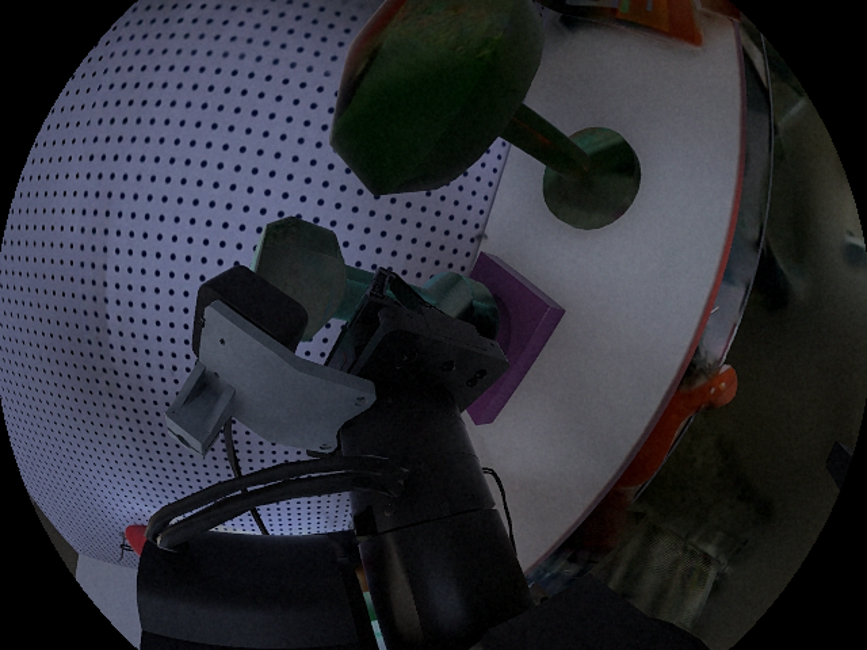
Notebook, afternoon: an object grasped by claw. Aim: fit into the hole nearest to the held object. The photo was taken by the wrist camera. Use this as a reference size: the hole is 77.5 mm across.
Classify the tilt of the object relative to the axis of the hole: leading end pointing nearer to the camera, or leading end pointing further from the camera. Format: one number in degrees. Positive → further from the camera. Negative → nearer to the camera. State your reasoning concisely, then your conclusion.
If it were straight, the object would be seen about 52° from end-on
It's seen about 43° from end-on
Its back end leans 52 - 43 = 9° nearer to the camera, so its leading end points further from the camera
Final answer: 9
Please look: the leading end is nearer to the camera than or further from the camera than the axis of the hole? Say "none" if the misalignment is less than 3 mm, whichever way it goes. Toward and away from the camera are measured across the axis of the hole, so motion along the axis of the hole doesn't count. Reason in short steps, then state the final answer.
Leading end at [471, 324], hole at [481, 332]
Gap along the axis ≈ 12.9 mm
Pushed straight in, it lands at [482, 326]
Its miss has a component of 0.2 px nearer to the camera
Scale that way ≈ 0.7 px/mm
Offset = 0.2 / 0.7 = 0.3 mm
Final answer: none
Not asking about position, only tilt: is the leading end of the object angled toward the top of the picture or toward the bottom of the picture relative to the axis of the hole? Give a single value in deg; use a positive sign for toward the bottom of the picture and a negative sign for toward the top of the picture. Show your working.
Leading end at [471, 324]
50 mm back along its center line: [428, 313]
If it were straight, that would be at [422, 318]
The difference has a component of 5.3 px toward the top of the picture
At about 1.25 px/mm, that's 5.3 / 1.25 = 4.2 mm
Its back end leans asin(4.2 / 50) = 5° that way, so its leading end points toward the bottom of the picture
Final answer: 5
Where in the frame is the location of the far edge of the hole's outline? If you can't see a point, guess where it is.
[456, 329]
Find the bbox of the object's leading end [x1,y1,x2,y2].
[446, 289, 500, 361]
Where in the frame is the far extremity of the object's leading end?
[446, 321]
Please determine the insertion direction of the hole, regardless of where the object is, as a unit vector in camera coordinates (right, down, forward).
[0.85, 0.10, 0.52]
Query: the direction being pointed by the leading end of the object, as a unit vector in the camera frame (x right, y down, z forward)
[0.75, 0.17, 0.64]
